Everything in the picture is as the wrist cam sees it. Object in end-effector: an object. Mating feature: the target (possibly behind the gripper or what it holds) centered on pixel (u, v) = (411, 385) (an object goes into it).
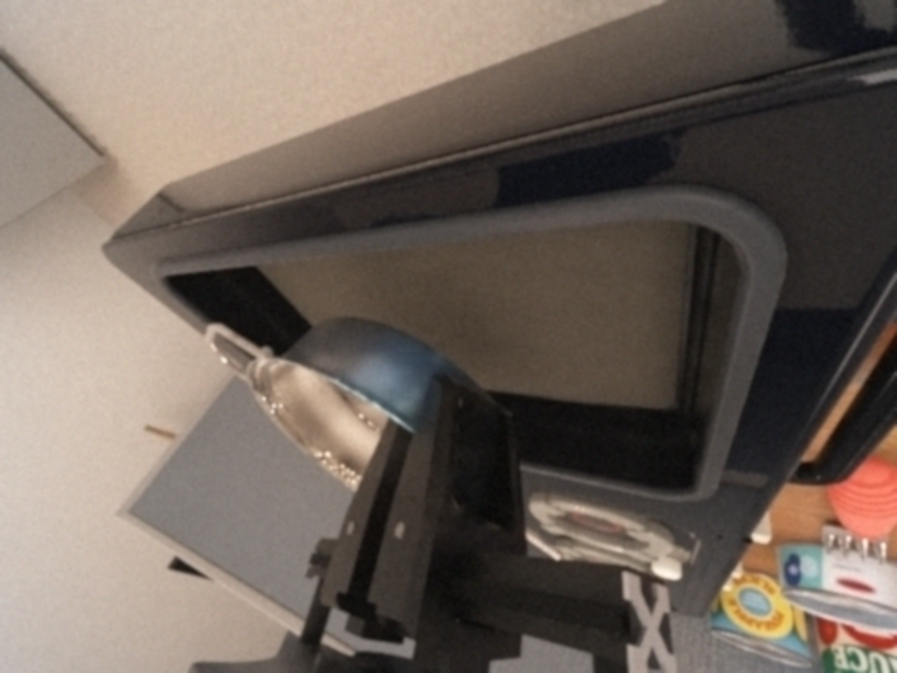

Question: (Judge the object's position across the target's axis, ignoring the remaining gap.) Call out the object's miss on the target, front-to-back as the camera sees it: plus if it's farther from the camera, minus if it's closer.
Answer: -8 mm

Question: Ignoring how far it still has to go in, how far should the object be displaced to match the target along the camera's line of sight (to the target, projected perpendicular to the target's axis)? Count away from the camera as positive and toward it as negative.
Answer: +8 mm

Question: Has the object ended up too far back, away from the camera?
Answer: No

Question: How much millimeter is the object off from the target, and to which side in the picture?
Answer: 2 mm to the right

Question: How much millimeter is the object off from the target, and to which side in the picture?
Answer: 2 mm to the right

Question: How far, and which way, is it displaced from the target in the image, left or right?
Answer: 2 mm right

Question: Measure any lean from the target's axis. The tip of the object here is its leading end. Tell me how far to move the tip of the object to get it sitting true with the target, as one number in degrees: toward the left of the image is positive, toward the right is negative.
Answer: 10°

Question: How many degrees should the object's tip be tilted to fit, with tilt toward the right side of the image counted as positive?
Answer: -10°

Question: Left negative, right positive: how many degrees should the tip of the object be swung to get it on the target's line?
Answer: -10°

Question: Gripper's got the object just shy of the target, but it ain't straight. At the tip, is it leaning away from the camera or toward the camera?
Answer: Away

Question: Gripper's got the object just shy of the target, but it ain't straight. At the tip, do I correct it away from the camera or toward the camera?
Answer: Toward

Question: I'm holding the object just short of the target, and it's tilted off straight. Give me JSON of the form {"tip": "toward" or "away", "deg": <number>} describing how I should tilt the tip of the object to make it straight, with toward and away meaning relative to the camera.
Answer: {"tip": "toward", "deg": 4}
